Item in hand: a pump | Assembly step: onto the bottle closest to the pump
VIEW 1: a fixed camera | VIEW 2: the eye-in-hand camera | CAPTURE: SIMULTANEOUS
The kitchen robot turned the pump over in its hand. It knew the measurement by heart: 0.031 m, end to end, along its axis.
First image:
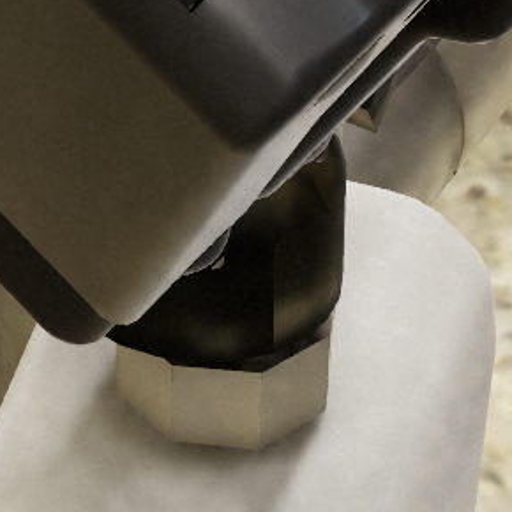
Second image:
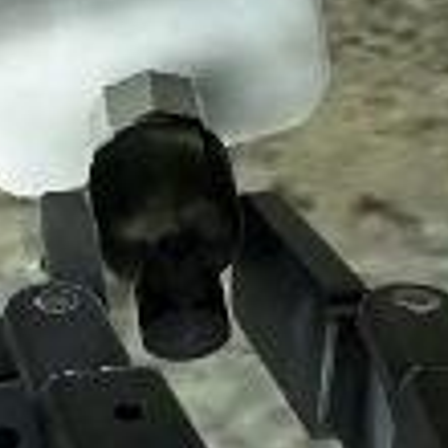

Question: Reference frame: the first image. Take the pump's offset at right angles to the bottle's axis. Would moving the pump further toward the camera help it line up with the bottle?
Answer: Yes
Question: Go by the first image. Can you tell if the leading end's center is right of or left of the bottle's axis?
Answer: Left
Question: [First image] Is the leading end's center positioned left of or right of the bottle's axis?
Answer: Left
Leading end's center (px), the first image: (194, 271)
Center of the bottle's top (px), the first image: (227, 295)
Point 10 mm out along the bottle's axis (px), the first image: (230, 208)
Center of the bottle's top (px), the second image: (153, 152)
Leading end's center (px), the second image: (158, 172)
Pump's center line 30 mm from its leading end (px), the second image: (186, 335)
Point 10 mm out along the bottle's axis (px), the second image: (162, 200)
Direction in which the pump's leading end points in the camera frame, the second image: [-0.02, -0.76, 0.65]
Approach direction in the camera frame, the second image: [-0.03, -0.74, 0.67]
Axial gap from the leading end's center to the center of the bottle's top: 2.0 mm
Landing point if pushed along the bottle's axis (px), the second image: (157, 163)
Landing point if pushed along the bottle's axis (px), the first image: (193, 288)
